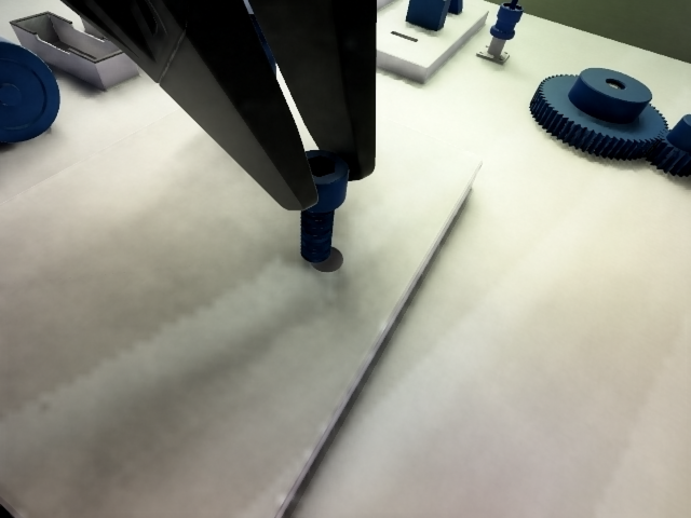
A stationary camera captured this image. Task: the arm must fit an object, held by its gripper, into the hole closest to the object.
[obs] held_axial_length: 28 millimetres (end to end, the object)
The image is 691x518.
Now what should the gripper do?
Move the object 3.0 mm right and 1.6 mm to the near side. Then guide it straight in.
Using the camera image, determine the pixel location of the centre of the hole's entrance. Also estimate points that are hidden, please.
[326, 258]
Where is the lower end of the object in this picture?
[315, 252]
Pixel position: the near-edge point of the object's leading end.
[314, 263]
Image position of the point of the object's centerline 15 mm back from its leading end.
[317, 211]
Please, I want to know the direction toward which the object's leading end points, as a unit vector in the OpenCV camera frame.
[-0.09, 0.64, 0.76]
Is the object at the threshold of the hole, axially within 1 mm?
Yes
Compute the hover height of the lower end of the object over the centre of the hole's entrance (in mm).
0.2
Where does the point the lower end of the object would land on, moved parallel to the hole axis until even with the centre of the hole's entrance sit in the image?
[315, 252]
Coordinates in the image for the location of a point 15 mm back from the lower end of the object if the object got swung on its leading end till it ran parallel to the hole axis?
[318, 212]
